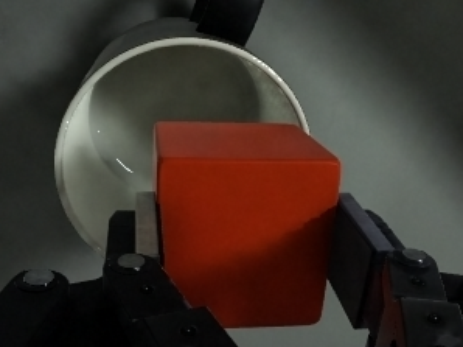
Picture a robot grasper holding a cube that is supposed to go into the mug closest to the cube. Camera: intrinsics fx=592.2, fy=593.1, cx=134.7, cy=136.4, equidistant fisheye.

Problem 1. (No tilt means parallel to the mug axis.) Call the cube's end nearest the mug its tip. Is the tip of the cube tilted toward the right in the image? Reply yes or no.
no
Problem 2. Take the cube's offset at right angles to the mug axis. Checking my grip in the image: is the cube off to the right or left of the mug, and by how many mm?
Right, 10 mm
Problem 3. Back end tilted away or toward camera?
toward
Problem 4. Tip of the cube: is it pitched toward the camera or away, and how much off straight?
Away, 4°
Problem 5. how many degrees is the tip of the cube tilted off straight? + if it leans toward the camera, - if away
-4°
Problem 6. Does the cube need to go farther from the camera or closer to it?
Closer to the camera, by 11 mm.
